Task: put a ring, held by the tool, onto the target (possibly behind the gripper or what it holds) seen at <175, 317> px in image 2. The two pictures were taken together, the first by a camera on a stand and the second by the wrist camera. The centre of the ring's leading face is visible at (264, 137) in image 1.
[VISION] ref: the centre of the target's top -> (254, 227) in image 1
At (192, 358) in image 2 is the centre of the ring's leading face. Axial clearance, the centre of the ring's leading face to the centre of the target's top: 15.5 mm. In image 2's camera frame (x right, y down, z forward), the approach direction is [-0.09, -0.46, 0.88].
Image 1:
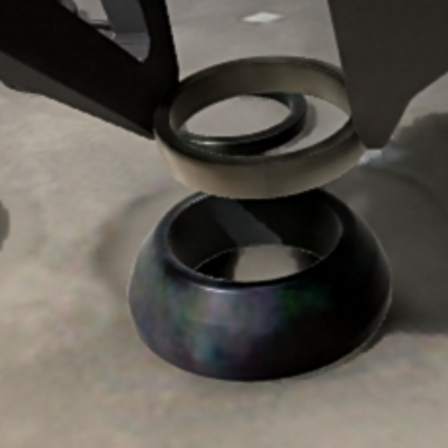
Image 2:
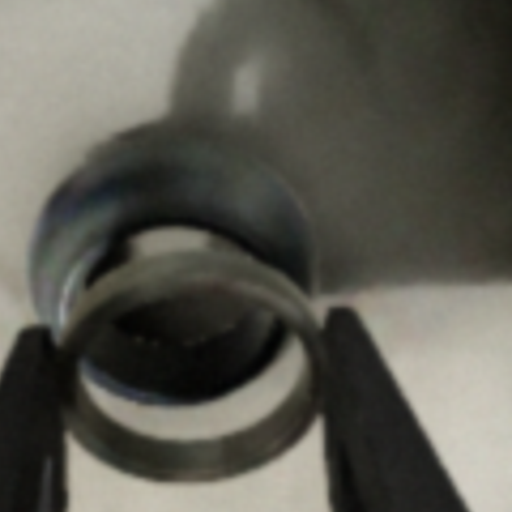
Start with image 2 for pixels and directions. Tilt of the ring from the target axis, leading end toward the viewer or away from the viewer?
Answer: toward
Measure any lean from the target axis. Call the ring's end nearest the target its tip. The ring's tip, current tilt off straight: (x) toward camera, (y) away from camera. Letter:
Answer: x
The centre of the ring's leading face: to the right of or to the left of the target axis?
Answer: right
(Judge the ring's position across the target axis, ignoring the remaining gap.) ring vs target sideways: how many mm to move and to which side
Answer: 2.1 mm, left
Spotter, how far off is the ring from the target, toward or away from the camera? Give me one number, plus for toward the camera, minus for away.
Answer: +3.6 mm
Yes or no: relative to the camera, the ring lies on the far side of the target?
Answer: No
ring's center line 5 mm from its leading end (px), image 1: (261, 110)
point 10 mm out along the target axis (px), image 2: (176, 357)
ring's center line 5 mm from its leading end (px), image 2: (193, 384)
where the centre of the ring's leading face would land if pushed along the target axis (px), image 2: (188, 296)
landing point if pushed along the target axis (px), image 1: (270, 217)
